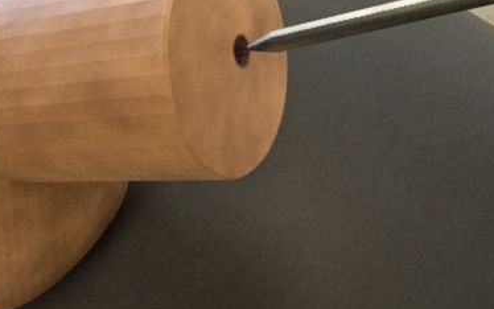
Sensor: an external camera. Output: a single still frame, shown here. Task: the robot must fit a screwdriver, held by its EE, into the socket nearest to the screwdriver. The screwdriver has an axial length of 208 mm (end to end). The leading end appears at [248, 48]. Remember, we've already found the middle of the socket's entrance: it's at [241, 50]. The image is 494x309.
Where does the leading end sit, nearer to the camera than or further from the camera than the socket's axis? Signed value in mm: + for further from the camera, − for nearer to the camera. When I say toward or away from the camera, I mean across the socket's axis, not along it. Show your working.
Leading end at [248, 48], socket at [241, 50]
Gap along the axis ≈ 0.5 mm
Pushed straight in, it lands at [246, 48]
Its miss has a component of 4.4 px further from the camera
Scale that way ≈ 2.57 px/mm
Offset = 4.4 / 2.57 = 1.7 mm
Final answer: 1.7
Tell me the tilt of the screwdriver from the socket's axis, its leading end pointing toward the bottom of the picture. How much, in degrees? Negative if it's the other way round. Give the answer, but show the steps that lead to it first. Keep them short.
Leading end at [248, 48]
30 mm back along its center line: [400, 12]
If it were straight, that would be at [404, 30]
The difference has a component of 17.7 px toward the top of the picture
At about 5.92 px/mm, that's 17.7 / 5.92 = 3.0 mm
Its tail end leans asin(3.0 / 30) = 6° that way, so its leading end points toward the bottom of the picture
Final answer: 6
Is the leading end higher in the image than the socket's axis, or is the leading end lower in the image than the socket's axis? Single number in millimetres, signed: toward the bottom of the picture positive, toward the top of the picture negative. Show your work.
Leading end at [248, 48], socket at [241, 50]
Gap along the axis ≈ 0.5 mm
Pushed straight in, it lands at [246, 48]
Its miss has a component of 1.7 px toward the top of the picture
Scale that way ≈ 5.33 px/mm
Offset = 1.7 / 5.33 = 0.3 mm
Final answer: -0.3
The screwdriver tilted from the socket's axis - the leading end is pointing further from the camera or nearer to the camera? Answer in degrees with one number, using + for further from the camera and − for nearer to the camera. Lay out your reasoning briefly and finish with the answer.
Leading end at [248, 48]
30 mm back along its center line: [400, 12]
If it were straight, that would be at [404, 30]
The difference has a component of 0.8 px nearer to the camera
At about 0.78 px/mm, that's 0.8 / 0.78 = 1.0 mm
Its tail end leans asin(1.0 / 30) = 2° that way, so its leading end points further from the camera
Final answer: 2
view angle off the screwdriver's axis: 60°
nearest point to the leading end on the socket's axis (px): [244, 50]
